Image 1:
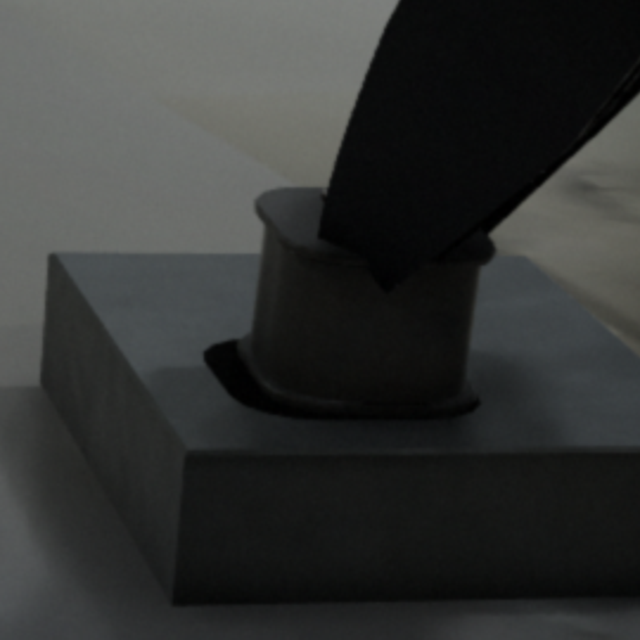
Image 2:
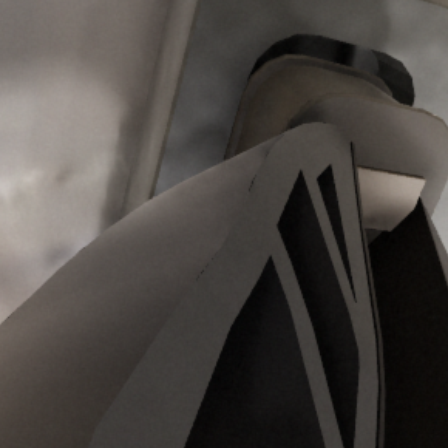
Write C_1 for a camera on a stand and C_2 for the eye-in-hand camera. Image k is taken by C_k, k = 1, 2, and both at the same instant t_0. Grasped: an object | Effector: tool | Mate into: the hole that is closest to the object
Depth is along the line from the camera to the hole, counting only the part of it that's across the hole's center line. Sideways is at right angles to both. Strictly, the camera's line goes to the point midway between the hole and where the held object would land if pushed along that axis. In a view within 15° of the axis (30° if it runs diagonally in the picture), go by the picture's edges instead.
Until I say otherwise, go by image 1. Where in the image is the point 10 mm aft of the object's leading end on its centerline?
(364, 299)
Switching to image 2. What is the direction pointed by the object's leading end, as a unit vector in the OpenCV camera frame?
[-0.32, -0.41, 0.86]
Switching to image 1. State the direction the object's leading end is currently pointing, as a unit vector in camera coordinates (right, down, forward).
[-0.11, 0.94, 0.32]
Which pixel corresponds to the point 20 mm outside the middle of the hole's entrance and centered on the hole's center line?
(354, 222)
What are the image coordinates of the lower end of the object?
(354, 375)
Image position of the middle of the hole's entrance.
(340, 377)
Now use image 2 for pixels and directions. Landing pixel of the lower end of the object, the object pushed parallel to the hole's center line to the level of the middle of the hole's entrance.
(306, 137)
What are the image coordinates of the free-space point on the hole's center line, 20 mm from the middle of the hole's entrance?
(379, 186)
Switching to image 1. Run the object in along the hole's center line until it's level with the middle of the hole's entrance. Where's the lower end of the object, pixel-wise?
(353, 385)
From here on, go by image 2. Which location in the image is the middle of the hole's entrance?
(322, 134)
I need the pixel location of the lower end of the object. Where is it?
(309, 139)
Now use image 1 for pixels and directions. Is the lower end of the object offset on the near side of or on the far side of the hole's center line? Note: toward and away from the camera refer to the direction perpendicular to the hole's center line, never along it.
near side
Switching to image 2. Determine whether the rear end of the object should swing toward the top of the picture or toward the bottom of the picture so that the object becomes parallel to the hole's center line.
up
